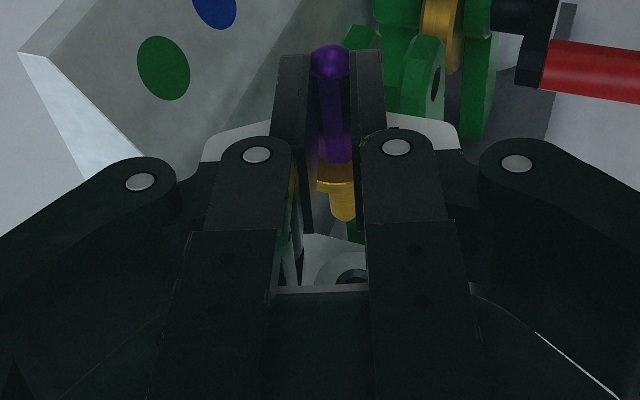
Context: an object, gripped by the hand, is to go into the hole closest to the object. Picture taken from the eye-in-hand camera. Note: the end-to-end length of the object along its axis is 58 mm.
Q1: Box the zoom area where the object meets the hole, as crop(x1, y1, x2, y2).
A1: crop(230, 90, 470, 330)
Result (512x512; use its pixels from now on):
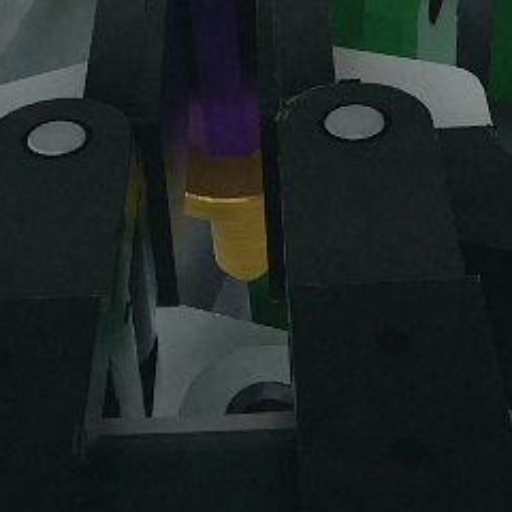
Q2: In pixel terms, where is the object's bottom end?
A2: [247, 266]
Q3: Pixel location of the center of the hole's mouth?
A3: [268, 418]
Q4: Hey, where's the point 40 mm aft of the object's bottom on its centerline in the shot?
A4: [225, 45]
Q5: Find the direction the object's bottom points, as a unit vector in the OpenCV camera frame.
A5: [0.09, 0.61, 0.78]
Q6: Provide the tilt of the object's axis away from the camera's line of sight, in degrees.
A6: 37°
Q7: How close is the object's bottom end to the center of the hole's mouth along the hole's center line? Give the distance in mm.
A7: 30.3 mm
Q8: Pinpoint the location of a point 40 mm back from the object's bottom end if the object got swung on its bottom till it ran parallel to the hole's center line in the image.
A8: [221, 41]
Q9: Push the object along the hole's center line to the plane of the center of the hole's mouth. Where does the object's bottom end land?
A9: [262, 394]
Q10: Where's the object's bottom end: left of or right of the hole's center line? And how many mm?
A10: left, 0.5 mm
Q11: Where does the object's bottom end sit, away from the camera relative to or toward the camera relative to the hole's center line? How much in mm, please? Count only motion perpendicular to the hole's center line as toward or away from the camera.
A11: away, 4.1 mm
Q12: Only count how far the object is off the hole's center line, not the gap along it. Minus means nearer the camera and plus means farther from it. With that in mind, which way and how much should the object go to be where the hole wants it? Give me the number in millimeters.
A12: -4.1 mm
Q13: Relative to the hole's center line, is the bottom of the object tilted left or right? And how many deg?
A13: left, 1°
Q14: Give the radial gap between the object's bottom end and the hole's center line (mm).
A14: 4.1 mm
